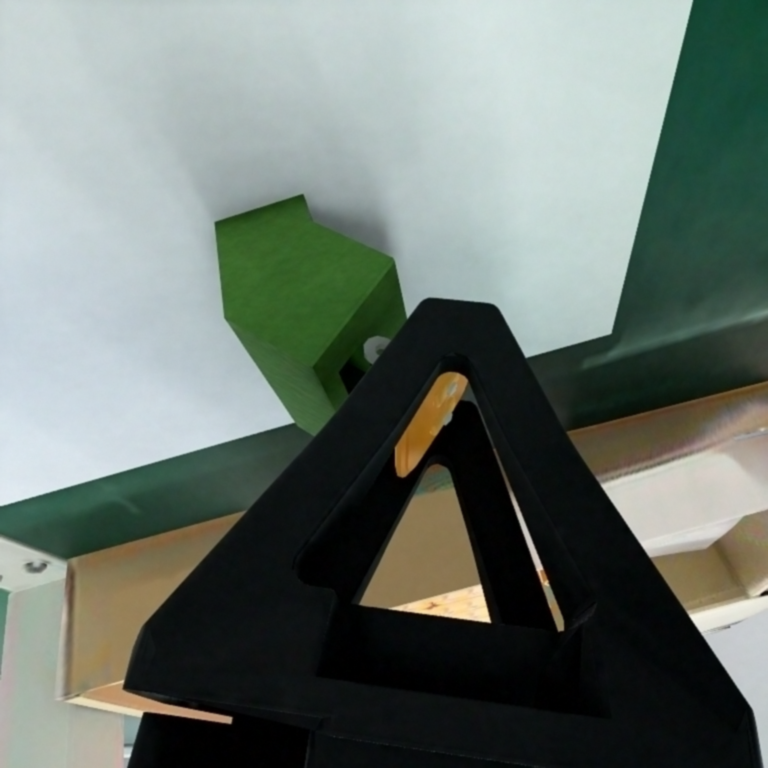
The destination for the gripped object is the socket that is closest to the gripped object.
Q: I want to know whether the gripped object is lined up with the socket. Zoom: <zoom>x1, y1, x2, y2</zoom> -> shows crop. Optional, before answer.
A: <zoom>260, 230, 470, 440</zoom>
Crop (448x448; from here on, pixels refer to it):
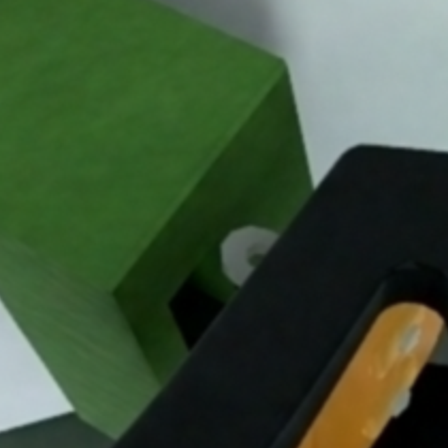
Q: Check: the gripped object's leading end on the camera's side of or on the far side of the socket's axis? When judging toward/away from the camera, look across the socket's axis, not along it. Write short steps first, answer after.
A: Leading end at (228, 278), socket at (208, 309)
Gap along the axis ≈ 4.8 mm
Pushed straight in, it lands at (190, 258)
Its miss has a component of 39.8 px towards the camera
Scale that way ≈ 4.03 px/mm
Offset = 39.8 / 4.03 = 9.9 mm
=> Camera's side
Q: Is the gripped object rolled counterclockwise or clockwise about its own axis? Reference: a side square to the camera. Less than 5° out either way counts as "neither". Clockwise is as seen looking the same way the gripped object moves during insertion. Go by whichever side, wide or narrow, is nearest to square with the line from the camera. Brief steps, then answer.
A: Across its leading end, its midline runs from (214, 296) to (242, 260)
Square to the camera, that would run from (216, 301) to (240, 256)
So it's rolled about 28° clockwise
=> Clockwise
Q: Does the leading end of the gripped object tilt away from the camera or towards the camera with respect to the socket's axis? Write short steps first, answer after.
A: If it were straight, the gripped object would be seen about 66° from end-on
It's seen about 70° from end-on
Its back end leans 70 - 66 = 4° away from the camera, so its leading end points towards the camera
=> Towards
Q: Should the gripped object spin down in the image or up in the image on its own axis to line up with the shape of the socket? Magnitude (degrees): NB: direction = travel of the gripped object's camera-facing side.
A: 8° down
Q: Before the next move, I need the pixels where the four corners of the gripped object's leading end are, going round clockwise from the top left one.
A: (240, 219), (245, 298), (218, 333), (210, 256)
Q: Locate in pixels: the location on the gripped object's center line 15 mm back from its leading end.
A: (357, 346)
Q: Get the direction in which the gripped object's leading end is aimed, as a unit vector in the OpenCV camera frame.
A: [-0.84, -0.45, 0.30]
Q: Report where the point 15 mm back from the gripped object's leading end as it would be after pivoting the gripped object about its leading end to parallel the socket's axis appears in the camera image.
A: (353, 345)
